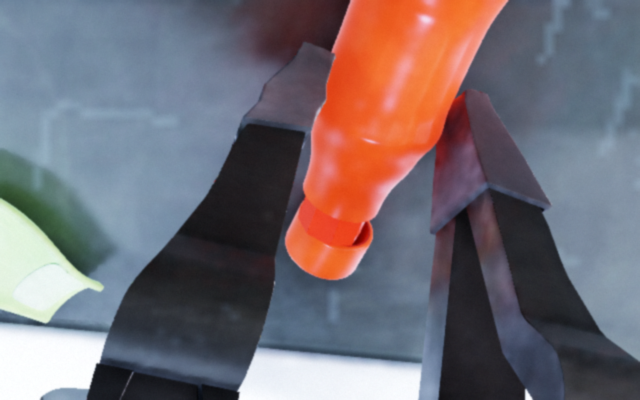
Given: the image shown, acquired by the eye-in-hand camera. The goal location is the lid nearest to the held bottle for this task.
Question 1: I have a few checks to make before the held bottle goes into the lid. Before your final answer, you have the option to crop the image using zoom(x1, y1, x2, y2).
zoom(140, 0, 450, 310)
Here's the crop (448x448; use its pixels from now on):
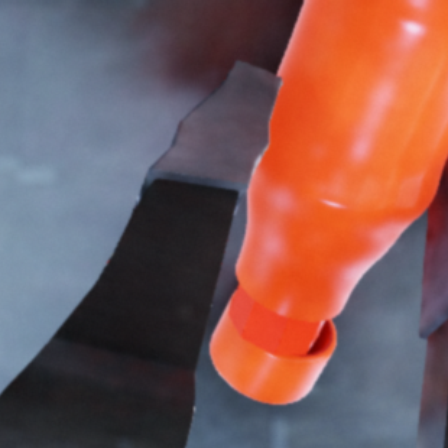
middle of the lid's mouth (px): [285, 318]
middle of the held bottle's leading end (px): [272, 325]
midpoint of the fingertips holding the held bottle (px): [356, 117]
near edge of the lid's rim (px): [270, 345]
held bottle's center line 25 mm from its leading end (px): [324, 204]
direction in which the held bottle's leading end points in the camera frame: [-0.31, 0.77, 0.55]
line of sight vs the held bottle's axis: 54.8°
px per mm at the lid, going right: 5.7
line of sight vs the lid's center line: 53.5°
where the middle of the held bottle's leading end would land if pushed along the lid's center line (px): [266, 338]
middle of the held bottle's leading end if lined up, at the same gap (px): [291, 306]
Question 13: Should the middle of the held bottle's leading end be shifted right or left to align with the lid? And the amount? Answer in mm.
right, 1.3 mm
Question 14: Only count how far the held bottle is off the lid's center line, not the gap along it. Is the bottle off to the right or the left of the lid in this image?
The left
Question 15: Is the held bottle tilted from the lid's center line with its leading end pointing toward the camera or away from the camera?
toward
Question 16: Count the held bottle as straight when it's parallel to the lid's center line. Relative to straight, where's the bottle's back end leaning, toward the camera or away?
It's leaning away from the camera.
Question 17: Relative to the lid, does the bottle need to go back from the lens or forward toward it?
Back from the lens, 7.5 mm.
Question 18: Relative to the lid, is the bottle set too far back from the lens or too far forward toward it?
Too far forward toward the lens, 7.5 mm.
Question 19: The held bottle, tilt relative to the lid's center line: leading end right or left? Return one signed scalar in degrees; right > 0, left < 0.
+4.2
